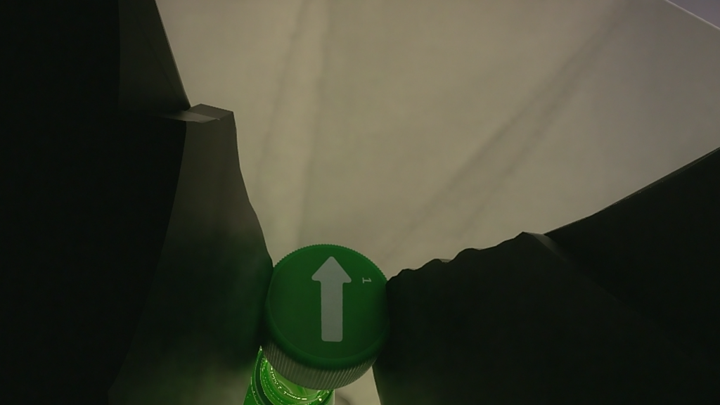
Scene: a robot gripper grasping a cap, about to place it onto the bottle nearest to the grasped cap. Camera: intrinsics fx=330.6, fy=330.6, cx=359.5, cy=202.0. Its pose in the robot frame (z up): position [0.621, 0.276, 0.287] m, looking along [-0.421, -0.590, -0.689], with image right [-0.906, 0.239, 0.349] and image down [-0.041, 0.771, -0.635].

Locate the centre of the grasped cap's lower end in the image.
(323, 322)
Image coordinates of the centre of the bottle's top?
(305, 360)
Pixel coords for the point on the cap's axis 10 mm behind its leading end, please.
(329, 301)
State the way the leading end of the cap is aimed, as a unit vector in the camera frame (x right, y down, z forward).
[-0.23, 0.69, 0.68]
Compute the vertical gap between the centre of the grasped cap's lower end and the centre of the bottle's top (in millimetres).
46.1 mm
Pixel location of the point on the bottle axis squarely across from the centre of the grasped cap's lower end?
(347, 305)
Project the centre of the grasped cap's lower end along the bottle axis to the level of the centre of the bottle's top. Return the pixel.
(285, 374)
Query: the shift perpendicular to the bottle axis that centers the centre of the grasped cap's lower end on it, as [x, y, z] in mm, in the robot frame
[-7.2, -3.4, 0.0]
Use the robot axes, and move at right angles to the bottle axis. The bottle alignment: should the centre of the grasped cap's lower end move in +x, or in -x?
-x
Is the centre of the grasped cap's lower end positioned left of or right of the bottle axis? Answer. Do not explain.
Left
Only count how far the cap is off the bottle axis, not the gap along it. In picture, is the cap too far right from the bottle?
No
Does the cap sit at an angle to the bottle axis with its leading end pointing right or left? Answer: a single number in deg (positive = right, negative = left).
7
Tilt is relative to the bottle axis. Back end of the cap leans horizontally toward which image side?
Left
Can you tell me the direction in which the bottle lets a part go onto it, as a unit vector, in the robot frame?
[0.00, 0.00, -1.00]
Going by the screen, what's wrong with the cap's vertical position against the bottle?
It's low
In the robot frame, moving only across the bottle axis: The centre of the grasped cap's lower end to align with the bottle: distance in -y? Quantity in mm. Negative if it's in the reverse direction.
3.4
